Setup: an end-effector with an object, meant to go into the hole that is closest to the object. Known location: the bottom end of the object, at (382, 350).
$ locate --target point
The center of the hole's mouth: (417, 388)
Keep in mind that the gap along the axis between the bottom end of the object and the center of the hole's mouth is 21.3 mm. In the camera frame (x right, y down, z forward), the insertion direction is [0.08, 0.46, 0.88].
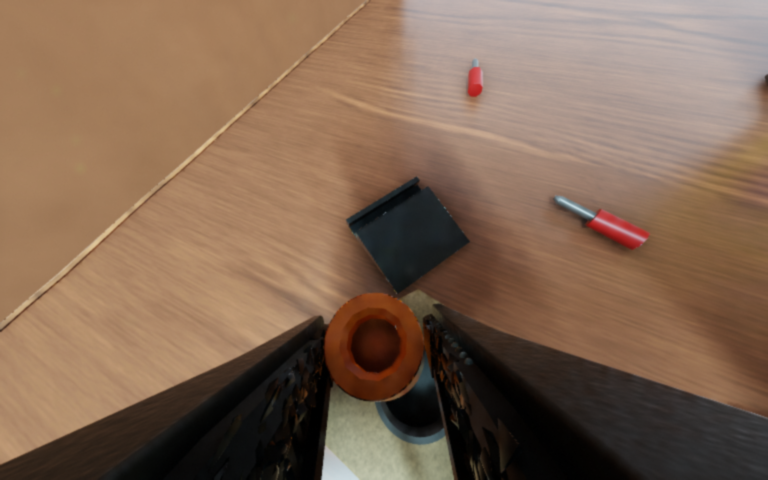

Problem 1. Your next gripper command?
Move the object 12.2 mm to the right and 12.8 mm toward the bottom of the picture. Then slide it straight in.
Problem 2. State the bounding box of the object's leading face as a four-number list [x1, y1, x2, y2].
[340, 307, 425, 401]
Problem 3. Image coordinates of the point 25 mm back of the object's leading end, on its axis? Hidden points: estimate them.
(374, 342)
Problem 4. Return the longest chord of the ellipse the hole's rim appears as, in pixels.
92 px
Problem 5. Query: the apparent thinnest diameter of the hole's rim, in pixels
77 px
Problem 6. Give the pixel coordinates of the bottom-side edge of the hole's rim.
(419, 437)
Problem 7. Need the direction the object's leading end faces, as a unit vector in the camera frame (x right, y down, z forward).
[0.07, 0.48, 0.88]
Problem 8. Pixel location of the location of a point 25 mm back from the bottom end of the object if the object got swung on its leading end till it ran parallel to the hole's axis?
(373, 344)
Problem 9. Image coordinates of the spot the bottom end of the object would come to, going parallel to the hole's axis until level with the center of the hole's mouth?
(386, 353)
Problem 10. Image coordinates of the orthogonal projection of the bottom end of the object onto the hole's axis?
(419, 393)
